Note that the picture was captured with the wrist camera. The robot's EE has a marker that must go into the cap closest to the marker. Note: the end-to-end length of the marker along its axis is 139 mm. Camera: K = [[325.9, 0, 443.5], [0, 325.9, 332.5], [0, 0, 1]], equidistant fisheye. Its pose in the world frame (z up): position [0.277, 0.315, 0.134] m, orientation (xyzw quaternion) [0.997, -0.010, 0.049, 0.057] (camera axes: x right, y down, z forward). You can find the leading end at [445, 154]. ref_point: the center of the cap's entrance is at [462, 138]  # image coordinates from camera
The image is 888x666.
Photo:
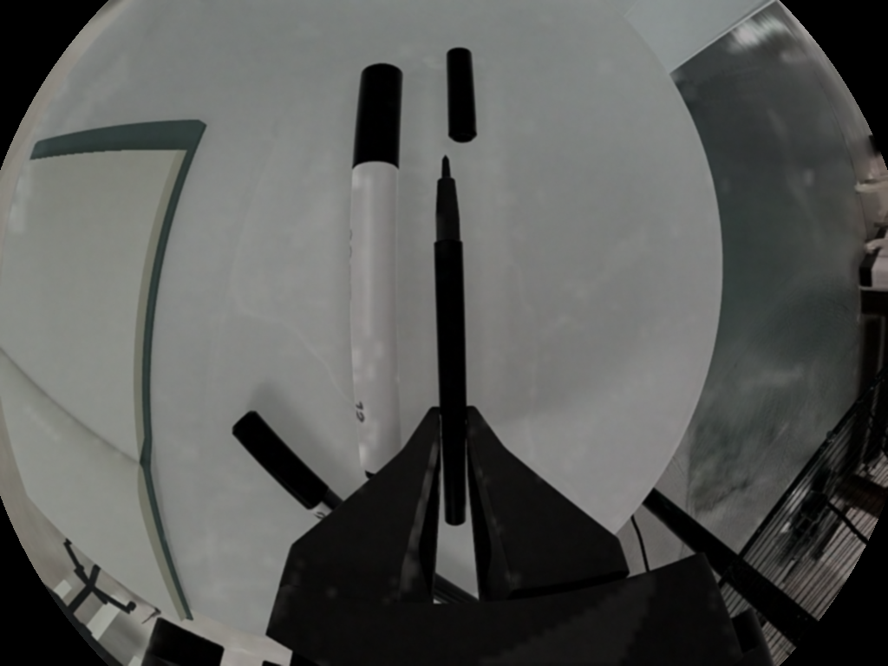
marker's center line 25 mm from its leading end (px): [447, 222]
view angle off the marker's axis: 66°
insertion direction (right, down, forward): [-0.01, -0.99, -0.11]
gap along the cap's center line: 6.9 mm
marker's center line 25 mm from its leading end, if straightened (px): [446, 222]
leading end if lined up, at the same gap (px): [463, 155]
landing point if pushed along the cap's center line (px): [445, 137]

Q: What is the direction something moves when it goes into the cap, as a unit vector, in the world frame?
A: [0.00, 1.00, 0.00]

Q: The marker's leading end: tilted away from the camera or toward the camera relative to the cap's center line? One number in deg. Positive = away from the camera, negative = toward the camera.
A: -1

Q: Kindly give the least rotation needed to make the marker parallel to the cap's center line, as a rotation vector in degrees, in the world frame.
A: [-1, 0, -1]

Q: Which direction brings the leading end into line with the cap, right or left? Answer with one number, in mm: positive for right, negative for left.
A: 6.2

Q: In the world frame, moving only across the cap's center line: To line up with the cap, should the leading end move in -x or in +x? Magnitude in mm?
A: 6.2 mm +x

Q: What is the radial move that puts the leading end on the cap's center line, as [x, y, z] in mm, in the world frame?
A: [6.2, 0.0, 0.1]

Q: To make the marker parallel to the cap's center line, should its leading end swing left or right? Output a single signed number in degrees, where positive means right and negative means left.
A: 1
